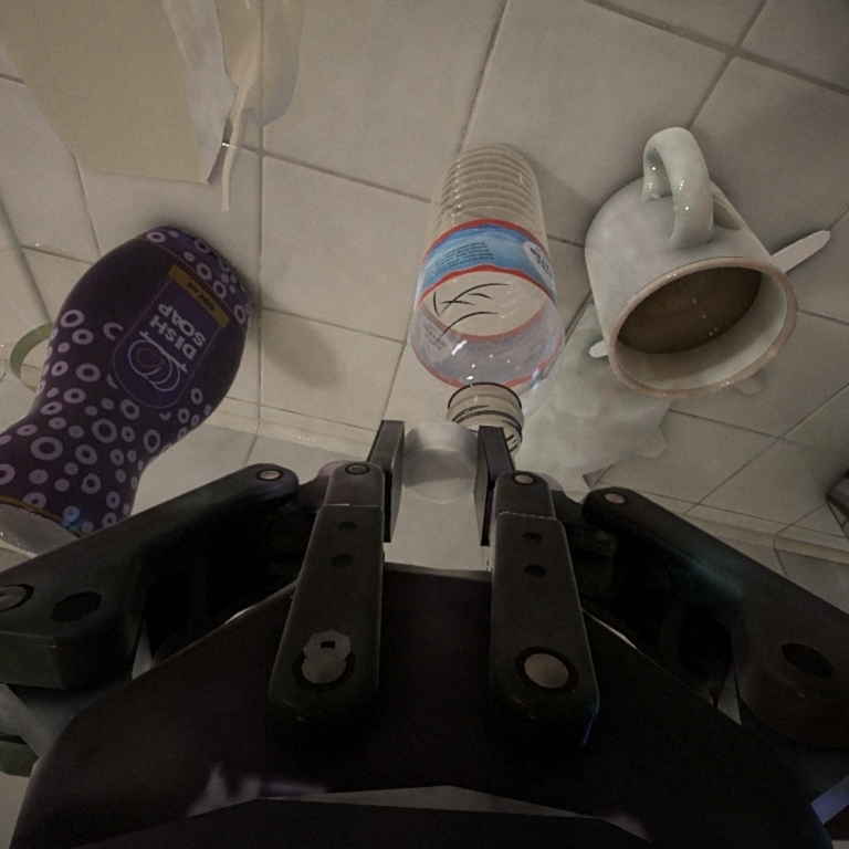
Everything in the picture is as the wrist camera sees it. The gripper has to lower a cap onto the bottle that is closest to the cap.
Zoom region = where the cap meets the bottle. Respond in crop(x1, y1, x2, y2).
crop(300, 280, 570, 550)
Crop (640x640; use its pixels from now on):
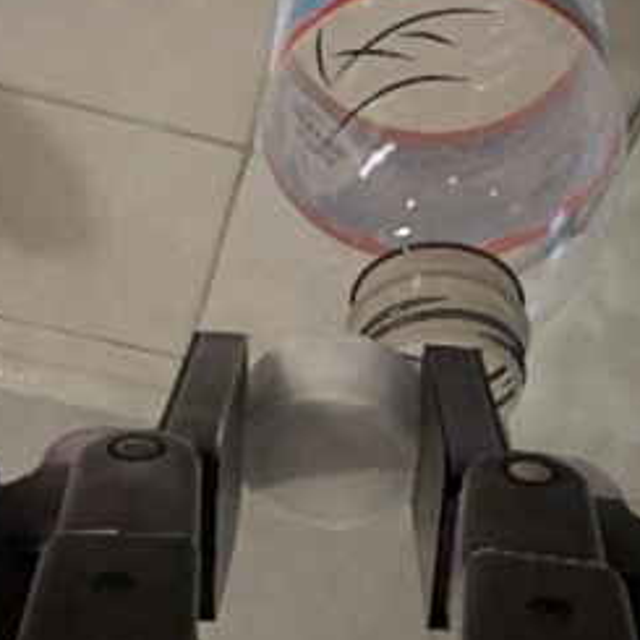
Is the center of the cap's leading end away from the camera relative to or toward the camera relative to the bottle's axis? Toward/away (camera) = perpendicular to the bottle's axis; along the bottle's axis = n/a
toward
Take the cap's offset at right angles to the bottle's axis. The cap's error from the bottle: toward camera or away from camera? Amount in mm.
Toward camera, 2.9 mm.
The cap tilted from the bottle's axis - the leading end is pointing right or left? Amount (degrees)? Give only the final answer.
0°
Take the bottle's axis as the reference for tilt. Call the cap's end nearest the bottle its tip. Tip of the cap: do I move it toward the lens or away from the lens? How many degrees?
Toward the lens, 8°
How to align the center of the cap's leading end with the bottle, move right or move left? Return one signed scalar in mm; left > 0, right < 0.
-14.0
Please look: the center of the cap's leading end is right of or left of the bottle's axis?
left
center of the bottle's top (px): (436, 392)
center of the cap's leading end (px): (335, 402)
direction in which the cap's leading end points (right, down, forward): [0.08, -0.65, 0.76]
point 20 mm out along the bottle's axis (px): (436, 510)
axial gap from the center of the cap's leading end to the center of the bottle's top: 4.9 mm
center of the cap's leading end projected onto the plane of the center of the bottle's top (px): (337, 375)
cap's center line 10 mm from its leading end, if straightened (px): (331, 460)
